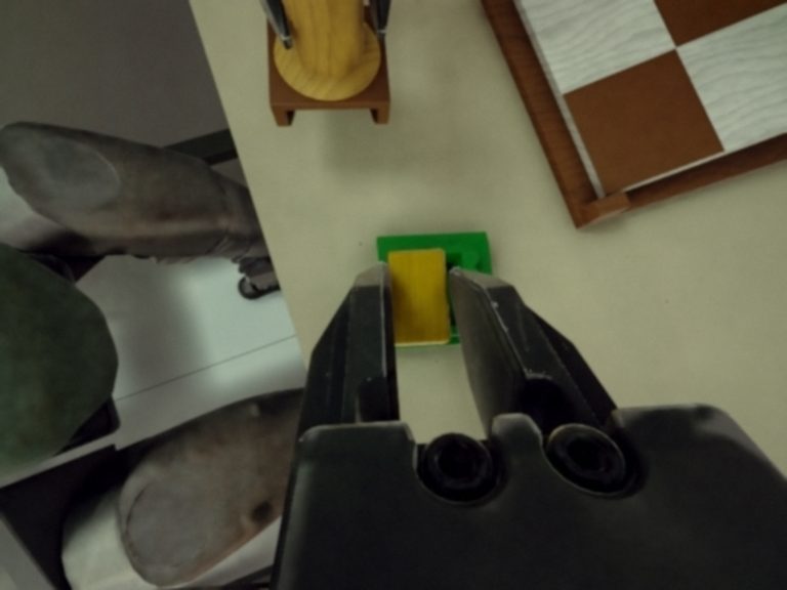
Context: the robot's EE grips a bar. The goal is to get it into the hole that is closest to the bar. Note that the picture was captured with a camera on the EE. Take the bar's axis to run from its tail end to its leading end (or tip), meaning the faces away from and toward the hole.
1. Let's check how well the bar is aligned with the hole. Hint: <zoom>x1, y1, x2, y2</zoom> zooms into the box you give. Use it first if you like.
<zoom>330, 200, 530, 400</zoom>
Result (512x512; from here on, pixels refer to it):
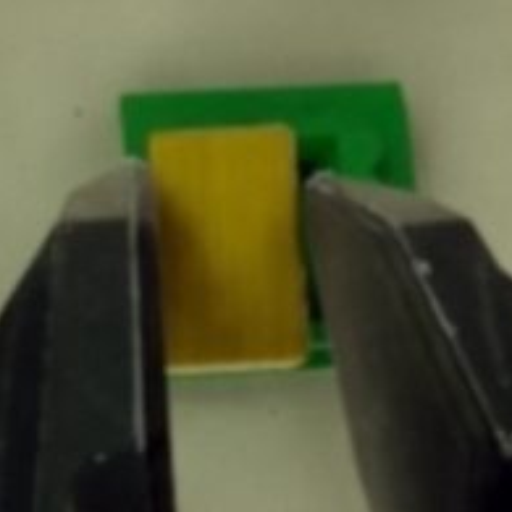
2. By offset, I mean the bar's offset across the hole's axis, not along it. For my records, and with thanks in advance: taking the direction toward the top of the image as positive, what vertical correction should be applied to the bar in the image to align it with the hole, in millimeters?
+8.1 mm
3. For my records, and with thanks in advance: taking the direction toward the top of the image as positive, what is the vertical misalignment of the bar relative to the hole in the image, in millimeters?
-8.1 mm
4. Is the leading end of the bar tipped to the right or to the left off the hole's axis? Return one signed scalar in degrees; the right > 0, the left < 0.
+5
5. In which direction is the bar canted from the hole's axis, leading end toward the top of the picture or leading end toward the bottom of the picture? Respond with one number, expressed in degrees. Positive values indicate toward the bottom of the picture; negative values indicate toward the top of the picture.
+1
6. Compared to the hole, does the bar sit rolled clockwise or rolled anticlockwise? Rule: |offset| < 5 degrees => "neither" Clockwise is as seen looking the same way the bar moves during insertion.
neither
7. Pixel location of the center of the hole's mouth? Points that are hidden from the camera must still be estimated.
[287, 228]
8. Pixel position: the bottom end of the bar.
[220, 263]
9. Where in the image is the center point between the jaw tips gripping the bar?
[221, 205]
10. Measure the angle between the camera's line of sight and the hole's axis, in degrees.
15 degrees
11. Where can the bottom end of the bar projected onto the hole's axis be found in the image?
[322, 199]
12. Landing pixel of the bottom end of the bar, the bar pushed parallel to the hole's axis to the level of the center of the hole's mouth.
[200, 283]
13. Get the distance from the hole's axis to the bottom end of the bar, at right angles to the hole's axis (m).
0.0151 m
